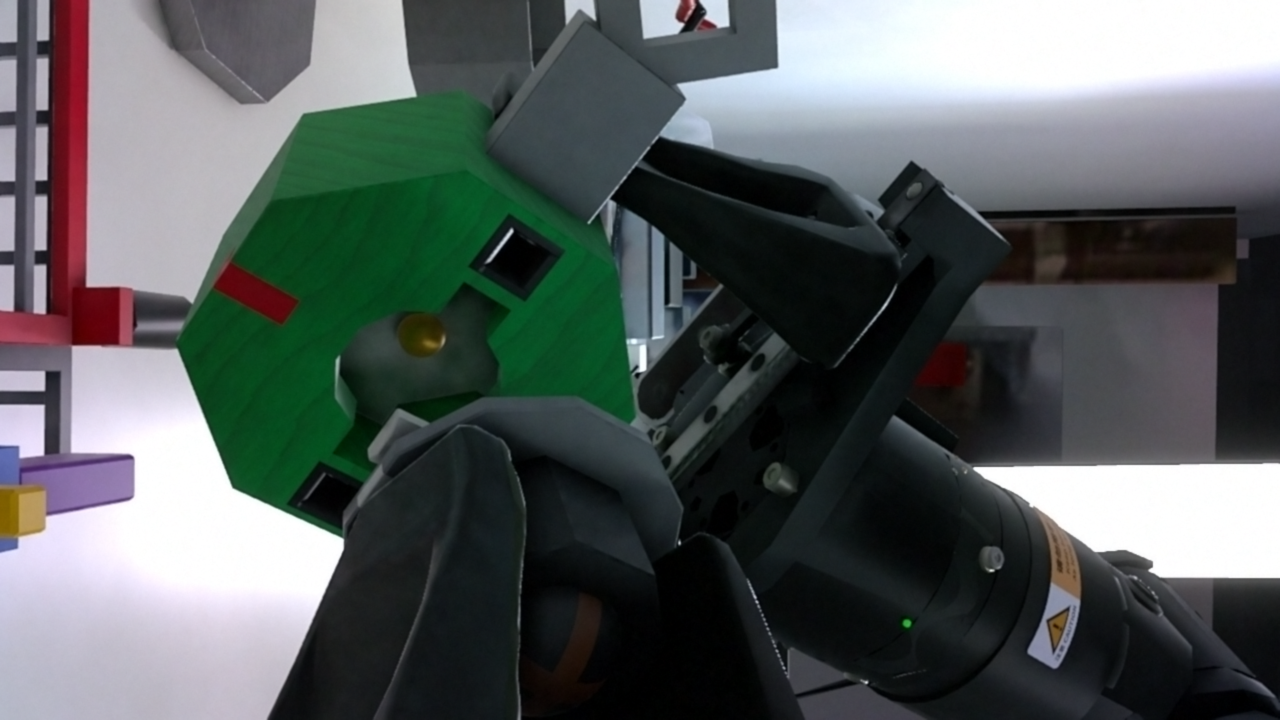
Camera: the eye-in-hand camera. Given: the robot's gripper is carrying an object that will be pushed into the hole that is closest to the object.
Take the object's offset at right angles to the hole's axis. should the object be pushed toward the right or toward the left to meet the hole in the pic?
toward the left
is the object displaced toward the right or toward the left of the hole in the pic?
toward the right
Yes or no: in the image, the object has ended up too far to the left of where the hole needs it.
No
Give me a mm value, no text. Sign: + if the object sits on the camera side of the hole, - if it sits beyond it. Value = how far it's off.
3.7
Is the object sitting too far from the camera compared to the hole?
No
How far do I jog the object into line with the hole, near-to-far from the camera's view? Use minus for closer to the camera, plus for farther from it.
+3.7 mm
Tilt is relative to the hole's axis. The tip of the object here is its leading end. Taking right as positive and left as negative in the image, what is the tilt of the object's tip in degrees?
-7°
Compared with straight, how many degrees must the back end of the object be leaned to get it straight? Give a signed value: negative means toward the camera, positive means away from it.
+2°
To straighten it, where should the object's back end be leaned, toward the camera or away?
It should be leaned away from the camera.
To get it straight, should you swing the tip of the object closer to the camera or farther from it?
closer
